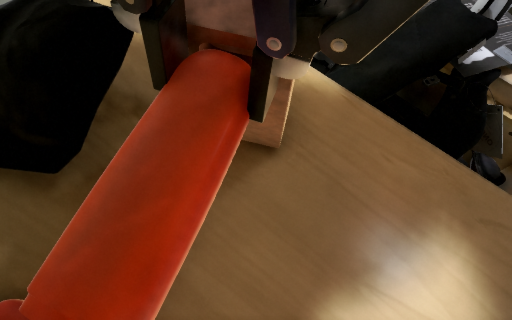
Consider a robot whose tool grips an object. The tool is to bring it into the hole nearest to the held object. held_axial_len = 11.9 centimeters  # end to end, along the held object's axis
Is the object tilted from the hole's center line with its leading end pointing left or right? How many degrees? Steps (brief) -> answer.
Leading end at [232, 59]
50 mm back along its center line: [175, 157]
If it were straight, that would be at [197, 162]
The difference has a component of 22.4 px left
At about 2.64 px/mm, that's 22.4 / 2.64 = 8.5 mm
Its rear end leans asin(8.5 / 50) = 10° that way, so its leading end points right
So: 10° right
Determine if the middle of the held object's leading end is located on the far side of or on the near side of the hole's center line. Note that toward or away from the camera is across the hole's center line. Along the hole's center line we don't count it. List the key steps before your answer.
Leading end at [232, 59], hole at [237, 60]
Gap along the axis ≈ 2.4 mm
Pushed straight in, it lands at [233, 54]
Its miss has a component of 4.4 px to the near side
Scale that way ≈ 1.4 px/mm
Offset = 4.4 / 1.4 = 3.1 mm
So: near side
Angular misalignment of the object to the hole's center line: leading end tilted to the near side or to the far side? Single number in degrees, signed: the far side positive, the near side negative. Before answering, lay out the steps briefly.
If it were straight, the object would be seen about 54° from end-on
It's seen about 60° from end-on
Its rear end leans 60 - 54 = 6° to the far side, so its leading end points to the near side
So: -6
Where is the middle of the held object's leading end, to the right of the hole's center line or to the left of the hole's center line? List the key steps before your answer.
Leading end at [232, 59], hole at [237, 60]
Gap along the axis ≈ 2.4 mm
Pushed straight in, it lands at [233, 54]
Its miss has a component of 4.9 px left
Scale that way ≈ 2.3 px/mm
Offset = 4.9 / 2.3 = 2.1 mm
So: left
